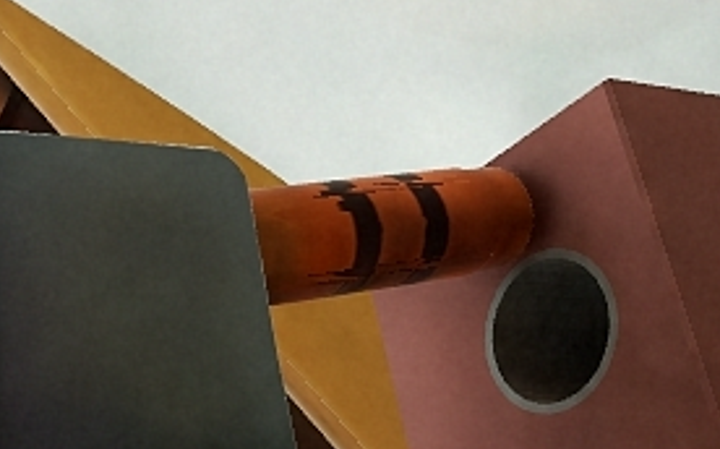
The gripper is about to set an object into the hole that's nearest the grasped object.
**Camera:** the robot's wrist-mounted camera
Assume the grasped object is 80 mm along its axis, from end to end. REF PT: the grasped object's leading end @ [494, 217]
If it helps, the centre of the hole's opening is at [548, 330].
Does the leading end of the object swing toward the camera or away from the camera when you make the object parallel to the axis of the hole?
toward
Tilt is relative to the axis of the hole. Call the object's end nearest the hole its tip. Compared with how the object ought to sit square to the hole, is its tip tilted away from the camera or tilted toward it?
Away from the camera
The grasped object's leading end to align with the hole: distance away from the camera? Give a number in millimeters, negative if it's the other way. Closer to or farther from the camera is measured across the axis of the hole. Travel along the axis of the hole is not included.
-5.2
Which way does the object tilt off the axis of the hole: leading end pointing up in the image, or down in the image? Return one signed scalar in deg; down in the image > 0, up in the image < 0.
-9
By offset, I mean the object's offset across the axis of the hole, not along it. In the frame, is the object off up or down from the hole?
up
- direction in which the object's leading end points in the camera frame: [0.78, 0.01, 0.62]
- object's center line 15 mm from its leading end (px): [347, 236]
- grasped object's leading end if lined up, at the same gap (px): [537, 330]
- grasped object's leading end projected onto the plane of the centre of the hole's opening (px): [505, 218]
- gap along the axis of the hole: 1.1 mm
